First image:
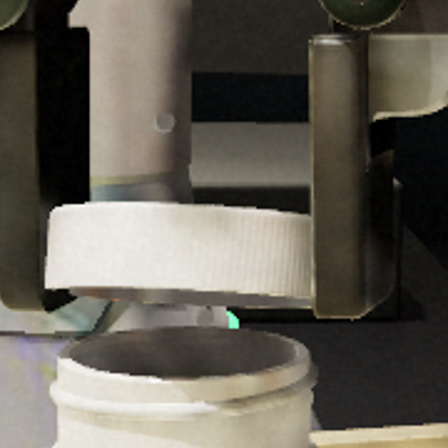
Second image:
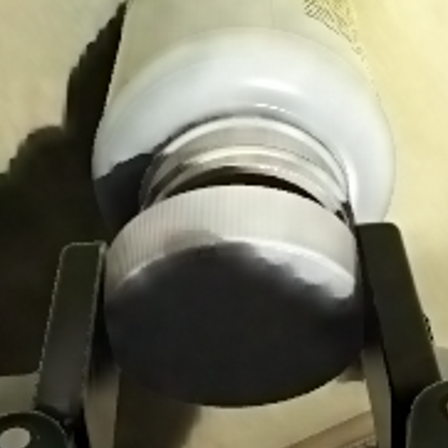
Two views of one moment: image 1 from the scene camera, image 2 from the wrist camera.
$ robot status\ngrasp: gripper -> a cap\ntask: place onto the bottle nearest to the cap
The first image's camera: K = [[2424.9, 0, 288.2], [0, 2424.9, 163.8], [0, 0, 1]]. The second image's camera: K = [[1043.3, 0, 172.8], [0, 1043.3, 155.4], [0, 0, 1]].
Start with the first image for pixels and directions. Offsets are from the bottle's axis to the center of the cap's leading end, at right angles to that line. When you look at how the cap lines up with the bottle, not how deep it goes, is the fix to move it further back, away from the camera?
Yes
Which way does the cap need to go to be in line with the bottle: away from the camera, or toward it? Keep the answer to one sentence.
It needs to go away from the camera.
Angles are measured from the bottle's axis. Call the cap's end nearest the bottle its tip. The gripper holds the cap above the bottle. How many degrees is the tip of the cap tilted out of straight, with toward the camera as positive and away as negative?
+14°
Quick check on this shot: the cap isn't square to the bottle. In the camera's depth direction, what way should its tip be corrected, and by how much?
Away from the camera, 14°
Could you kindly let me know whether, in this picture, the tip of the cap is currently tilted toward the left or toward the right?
The tip is tilted toward the left.
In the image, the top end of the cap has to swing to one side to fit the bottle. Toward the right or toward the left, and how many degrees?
Toward the left, 3°
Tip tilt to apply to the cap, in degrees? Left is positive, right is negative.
-3°
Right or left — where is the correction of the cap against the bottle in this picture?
Left
